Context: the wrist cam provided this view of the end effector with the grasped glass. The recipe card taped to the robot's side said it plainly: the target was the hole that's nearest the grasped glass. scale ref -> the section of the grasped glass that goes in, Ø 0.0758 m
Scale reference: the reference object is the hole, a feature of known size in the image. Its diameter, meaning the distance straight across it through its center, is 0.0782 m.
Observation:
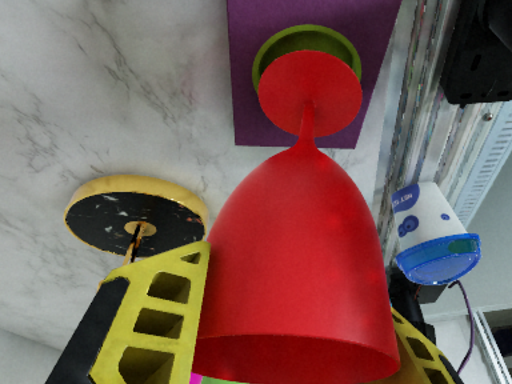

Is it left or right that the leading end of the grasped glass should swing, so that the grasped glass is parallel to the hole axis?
left
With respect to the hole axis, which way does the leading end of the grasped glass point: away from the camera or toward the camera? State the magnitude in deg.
away, 1°
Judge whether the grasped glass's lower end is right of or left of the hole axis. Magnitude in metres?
left, 0.0003 m
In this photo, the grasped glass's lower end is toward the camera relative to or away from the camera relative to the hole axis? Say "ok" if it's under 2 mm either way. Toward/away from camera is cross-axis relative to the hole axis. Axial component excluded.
ok
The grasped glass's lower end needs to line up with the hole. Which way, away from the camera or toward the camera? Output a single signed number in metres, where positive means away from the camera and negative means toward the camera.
0.0009
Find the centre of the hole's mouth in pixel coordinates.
(307, 78)
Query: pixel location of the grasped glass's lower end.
(310, 97)
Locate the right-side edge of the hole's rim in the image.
(356, 71)
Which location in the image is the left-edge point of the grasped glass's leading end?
(259, 100)
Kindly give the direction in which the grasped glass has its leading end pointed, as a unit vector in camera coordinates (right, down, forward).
[0.03, -0.71, 0.70]
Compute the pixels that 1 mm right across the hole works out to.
1.3
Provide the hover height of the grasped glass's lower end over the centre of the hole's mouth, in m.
0.0273 m
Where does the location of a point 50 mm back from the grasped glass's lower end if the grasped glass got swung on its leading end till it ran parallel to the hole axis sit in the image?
(316, 145)
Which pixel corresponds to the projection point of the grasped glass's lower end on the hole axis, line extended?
(310, 98)
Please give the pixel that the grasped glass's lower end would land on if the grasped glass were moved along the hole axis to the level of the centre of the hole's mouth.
(307, 77)
